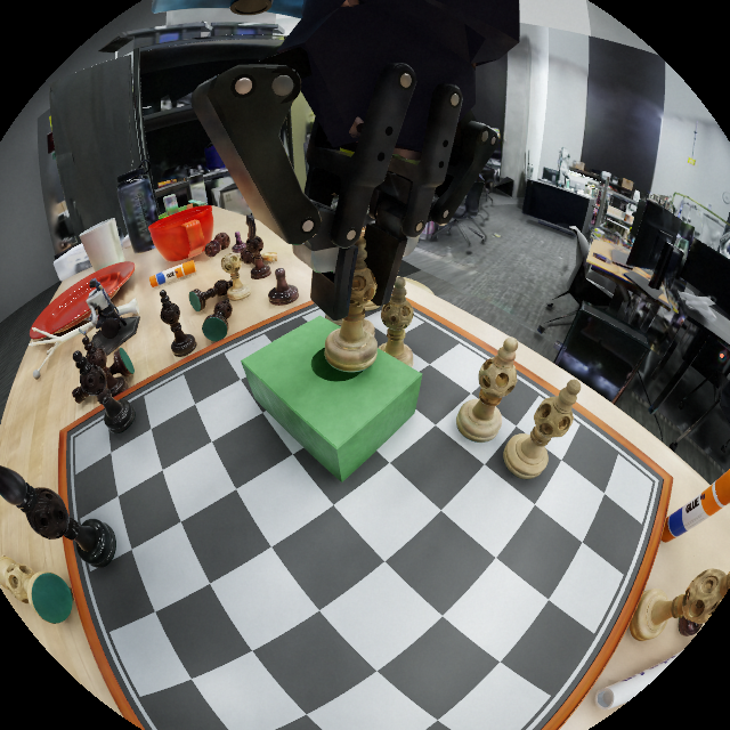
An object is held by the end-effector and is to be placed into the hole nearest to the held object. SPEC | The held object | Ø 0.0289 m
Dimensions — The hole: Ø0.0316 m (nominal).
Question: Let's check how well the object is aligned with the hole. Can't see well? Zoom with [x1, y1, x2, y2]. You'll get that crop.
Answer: [230, 210, 470, 450]
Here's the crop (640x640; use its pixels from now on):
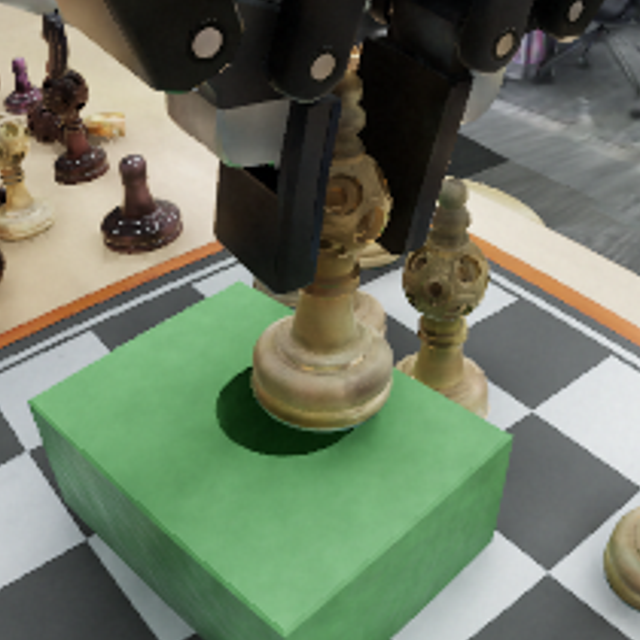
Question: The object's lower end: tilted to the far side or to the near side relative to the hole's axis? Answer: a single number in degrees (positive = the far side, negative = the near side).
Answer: -0.6
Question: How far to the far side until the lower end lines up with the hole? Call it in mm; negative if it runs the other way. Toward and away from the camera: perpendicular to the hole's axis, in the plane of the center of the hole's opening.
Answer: 0.9
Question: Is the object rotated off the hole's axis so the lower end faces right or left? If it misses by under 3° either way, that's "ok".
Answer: Left
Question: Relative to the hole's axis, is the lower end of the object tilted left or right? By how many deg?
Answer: Left, 3.7°
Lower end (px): (321,387)
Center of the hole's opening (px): (289,403)
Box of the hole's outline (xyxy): [215, 357, 363, 456]
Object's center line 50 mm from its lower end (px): (331,166)
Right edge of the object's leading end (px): (389,387)
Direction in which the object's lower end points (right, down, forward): [-0.06, 0.75, 0.66]
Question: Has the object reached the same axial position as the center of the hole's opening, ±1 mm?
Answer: No
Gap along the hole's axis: 4.6 mm
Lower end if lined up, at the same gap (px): (287,386)
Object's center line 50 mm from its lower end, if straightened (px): (313,168)
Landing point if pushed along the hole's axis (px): (321,404)
